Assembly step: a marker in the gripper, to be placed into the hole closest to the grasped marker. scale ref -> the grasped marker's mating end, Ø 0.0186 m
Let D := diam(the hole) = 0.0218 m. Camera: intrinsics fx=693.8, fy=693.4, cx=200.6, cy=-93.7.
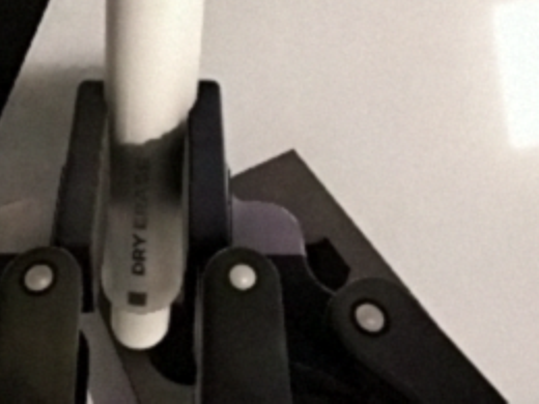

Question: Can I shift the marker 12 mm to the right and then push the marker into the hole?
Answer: Not yet. Tilt the marker's rear end 10° nearer to the camera, pivoting on its leading end. Then make that move, and guide it straight in.
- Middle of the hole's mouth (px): [189, 334]
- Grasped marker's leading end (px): [140, 324]
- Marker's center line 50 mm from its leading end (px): [147, 149]
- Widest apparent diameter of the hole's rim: 97 px
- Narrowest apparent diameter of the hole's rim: 92 px
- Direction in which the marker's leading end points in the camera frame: [-0.06, 0.94, 0.35]
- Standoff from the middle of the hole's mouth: 4 mm
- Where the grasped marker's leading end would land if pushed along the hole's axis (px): [140, 333]
